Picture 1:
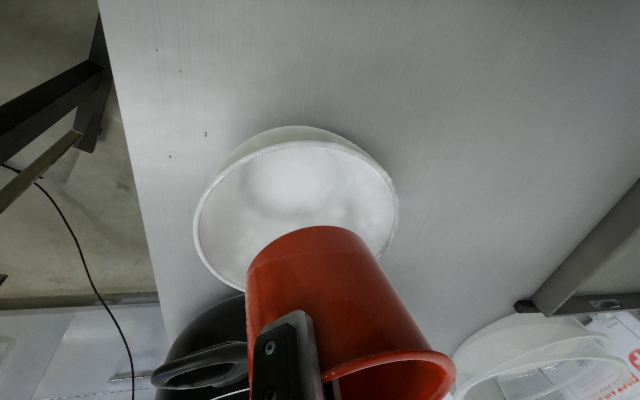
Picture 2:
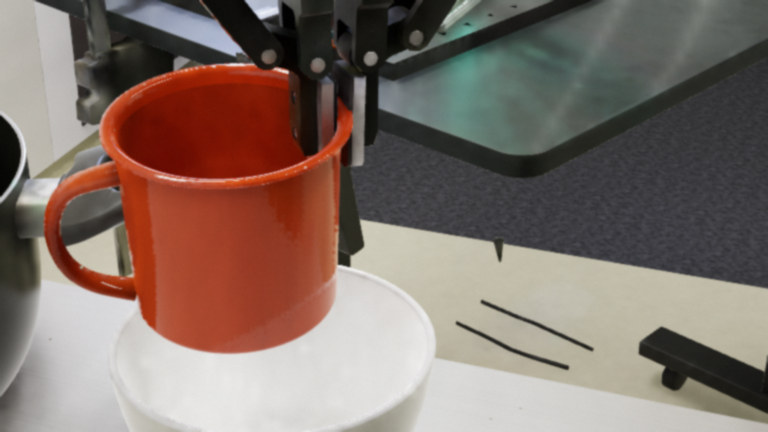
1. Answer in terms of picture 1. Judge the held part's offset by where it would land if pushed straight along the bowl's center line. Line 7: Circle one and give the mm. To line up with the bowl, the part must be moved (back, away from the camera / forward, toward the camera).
Forward, toward the camera, 13 mm

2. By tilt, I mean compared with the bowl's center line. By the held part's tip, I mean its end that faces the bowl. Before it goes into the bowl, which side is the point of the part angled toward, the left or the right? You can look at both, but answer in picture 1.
It's angled toward the left.
